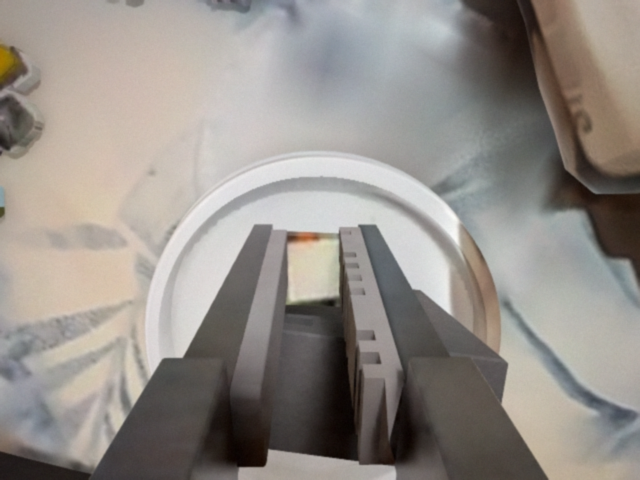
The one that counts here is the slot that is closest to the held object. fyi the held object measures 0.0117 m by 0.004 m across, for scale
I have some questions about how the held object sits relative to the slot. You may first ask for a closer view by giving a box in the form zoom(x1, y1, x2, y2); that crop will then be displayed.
zoom(220, 190, 410, 380)
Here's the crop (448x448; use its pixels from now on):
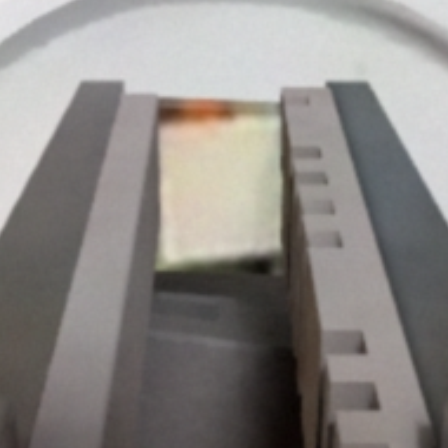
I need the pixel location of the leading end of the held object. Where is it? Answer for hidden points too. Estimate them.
(220, 263)
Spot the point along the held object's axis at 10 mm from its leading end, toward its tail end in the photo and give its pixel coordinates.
(225, 153)
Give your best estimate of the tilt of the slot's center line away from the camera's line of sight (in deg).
74
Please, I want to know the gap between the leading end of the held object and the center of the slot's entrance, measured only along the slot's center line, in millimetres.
3.6
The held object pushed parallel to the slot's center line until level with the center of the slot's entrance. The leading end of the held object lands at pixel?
(215, 304)
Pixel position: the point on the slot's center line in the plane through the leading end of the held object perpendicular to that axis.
(150, 261)
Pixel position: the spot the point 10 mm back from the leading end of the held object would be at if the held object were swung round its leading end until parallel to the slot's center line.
(235, 150)
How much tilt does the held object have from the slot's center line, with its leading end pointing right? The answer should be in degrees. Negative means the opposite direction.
5
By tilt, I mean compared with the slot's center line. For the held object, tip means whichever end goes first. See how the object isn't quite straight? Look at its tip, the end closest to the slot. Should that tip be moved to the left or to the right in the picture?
Left
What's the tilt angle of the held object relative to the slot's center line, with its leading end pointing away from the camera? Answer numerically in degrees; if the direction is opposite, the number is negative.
9
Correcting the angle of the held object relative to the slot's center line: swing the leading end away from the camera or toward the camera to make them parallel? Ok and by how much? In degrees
9° toward
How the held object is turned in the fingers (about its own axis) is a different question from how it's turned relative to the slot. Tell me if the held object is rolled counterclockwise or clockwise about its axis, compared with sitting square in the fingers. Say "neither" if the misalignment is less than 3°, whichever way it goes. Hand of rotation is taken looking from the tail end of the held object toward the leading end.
neither
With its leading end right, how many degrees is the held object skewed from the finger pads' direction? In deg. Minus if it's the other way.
-3
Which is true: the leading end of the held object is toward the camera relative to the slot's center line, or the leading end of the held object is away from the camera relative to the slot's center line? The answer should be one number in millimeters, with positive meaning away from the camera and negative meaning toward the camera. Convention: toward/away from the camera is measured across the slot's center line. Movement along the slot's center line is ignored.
2.6
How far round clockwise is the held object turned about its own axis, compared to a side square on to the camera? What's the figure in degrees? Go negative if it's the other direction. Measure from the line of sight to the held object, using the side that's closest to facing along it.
-1
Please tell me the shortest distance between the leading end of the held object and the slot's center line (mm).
6.5
